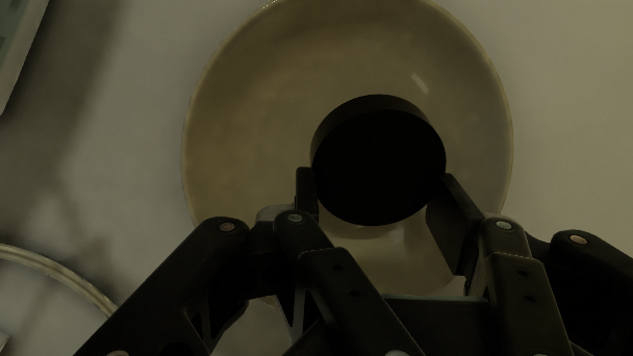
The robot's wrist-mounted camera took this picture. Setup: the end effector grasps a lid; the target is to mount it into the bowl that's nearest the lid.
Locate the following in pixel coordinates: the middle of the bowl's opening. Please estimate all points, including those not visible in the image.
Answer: [351, 165]
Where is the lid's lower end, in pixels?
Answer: [372, 153]
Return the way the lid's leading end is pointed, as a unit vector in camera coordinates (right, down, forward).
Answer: [-0.04, -0.54, 0.84]
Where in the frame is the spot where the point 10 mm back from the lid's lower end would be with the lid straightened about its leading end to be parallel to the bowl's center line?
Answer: [377, 157]
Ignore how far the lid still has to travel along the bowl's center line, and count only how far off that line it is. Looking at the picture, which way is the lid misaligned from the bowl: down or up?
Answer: Up
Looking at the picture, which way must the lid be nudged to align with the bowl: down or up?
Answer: Down
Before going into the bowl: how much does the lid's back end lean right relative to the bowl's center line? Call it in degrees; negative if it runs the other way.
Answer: -1
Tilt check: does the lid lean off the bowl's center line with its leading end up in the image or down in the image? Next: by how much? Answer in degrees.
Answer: 20° up
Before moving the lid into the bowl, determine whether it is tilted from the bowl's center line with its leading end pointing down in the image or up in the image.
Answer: up
